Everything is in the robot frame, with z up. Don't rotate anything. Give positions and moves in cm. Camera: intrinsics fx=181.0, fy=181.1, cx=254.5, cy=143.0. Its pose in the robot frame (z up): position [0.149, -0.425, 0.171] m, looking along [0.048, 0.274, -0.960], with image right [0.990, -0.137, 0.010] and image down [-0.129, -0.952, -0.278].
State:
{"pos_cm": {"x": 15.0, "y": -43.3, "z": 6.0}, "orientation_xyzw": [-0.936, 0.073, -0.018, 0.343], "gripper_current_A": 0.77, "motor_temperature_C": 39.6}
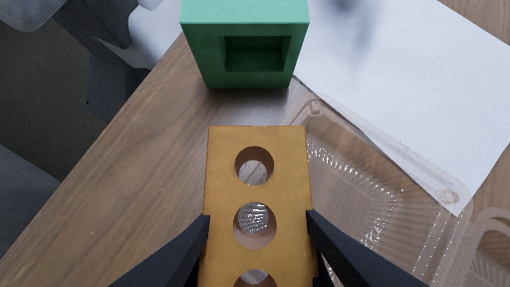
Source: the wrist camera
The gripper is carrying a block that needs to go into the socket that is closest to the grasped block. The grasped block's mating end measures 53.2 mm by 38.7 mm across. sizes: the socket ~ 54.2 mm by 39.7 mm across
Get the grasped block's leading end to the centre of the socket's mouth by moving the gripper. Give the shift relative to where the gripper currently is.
{"x": 0.9, "y": 7.4, "z": -1.3}
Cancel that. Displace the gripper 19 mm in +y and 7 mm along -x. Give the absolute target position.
{"x": 14.3, "y": -41.4, "z": 6.0}
